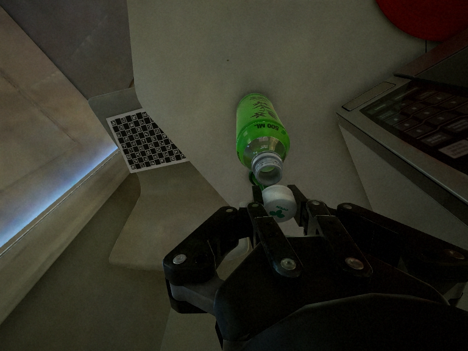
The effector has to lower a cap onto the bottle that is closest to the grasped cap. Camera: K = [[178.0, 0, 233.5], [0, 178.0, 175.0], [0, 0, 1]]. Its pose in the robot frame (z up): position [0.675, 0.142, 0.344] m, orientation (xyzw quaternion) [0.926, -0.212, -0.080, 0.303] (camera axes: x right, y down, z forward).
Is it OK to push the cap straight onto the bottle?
Not yet. Shift the cap 1.0 mm left and 8.5 mm toward the camera. Then guide it straight on.

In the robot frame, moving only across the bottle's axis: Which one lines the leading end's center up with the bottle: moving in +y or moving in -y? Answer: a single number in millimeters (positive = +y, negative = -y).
8.6

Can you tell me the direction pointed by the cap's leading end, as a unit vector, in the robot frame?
[0.00, 0.00, -1.00]

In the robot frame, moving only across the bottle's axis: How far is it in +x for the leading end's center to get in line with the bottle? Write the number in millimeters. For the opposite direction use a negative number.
0.3

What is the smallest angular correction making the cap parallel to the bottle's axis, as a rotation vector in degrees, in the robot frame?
[0, 0, 0]

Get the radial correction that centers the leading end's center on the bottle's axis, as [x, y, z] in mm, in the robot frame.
[0.3, 8.6, 0.0]
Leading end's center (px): (275, 197)
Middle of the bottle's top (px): (269, 175)
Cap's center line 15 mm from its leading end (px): (278, 209)
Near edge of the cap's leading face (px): (272, 184)
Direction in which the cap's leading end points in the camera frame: [0.02, -0.59, 0.81]
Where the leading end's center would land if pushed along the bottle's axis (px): (272, 182)
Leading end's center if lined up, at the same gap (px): (272, 190)
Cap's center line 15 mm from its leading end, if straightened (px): (278, 209)
